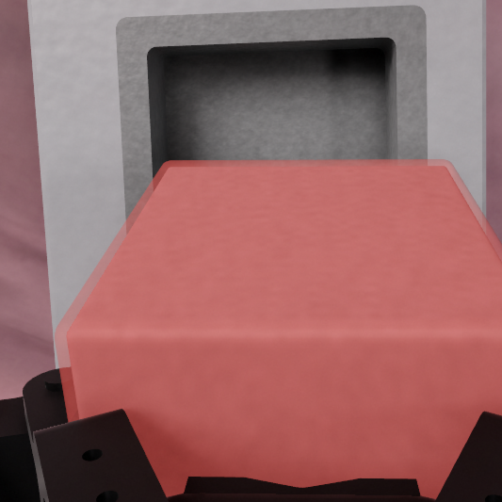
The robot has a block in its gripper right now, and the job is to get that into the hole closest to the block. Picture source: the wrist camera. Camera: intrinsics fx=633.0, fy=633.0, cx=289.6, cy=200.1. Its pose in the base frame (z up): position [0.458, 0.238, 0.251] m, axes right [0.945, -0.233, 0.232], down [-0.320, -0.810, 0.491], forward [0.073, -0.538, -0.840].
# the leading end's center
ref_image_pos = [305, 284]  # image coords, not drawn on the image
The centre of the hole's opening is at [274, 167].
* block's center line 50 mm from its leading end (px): [304, 422]
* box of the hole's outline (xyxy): [144, 37, 399, 292]
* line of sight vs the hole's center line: 4°
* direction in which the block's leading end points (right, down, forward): [0.03, -0.39, 0.92]
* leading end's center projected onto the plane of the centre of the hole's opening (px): [304, 265]
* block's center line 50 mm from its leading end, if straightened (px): [308, 351]
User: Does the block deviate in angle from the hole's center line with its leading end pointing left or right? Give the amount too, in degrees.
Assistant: right, 1°
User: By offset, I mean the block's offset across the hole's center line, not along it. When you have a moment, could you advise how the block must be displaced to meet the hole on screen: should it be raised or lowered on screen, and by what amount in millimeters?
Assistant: Raised, 29 mm
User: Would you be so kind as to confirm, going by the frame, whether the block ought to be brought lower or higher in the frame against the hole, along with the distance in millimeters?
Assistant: Higher, 29 mm
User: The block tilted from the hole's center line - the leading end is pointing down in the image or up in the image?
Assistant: up
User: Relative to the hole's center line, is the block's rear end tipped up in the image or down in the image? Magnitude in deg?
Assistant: down, 17°
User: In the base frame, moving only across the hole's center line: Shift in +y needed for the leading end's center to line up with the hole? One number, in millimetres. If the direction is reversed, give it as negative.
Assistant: 27
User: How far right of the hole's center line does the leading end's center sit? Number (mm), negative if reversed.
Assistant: 9
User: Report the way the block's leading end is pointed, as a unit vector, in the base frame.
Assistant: [0.22, -0.18, -0.96]
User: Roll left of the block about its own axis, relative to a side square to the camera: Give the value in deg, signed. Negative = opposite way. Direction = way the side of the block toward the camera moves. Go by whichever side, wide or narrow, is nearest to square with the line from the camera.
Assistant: 0
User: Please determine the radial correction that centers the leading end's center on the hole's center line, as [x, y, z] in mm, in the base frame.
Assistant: [0.6, 27.2, -13.7]
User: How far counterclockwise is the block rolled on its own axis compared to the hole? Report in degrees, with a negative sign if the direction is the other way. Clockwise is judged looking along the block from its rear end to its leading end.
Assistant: -2
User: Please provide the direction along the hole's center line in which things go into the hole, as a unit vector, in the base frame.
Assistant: [0.12, -0.45, -0.89]
